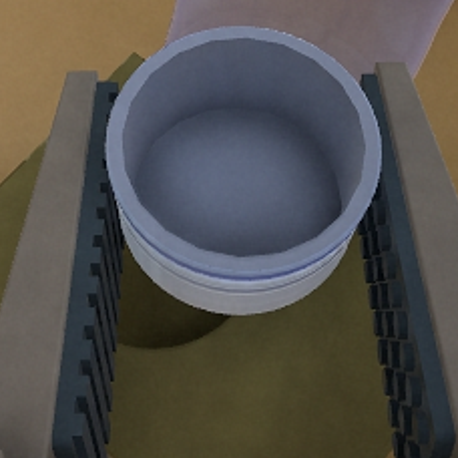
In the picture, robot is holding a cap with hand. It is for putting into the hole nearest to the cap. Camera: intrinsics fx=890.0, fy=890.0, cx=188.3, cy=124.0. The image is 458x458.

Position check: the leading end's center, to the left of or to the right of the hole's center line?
right
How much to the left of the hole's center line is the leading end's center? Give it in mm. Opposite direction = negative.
-12.7
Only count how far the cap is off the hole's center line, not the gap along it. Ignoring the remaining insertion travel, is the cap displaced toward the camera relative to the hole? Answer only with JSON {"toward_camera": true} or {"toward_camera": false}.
{"toward_camera": true}
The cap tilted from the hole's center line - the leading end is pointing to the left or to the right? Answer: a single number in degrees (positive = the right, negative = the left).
1
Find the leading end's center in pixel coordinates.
x=235, y=204
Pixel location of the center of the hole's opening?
x=154, y=242
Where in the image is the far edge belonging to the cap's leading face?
x=236, y=103
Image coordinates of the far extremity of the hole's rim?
x=158, y=146
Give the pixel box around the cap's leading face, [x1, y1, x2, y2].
[122, 104, 350, 316]
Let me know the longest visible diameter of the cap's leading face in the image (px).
229 px
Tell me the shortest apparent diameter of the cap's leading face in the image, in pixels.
212 px
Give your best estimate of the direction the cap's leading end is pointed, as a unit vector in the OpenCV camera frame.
[0.00, 0.46, 0.89]
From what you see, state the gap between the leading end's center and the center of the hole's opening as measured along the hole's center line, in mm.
29.7 mm
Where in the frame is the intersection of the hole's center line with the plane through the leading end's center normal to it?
x=148, y=174
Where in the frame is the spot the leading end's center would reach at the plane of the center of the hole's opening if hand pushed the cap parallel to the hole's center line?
x=226, y=267
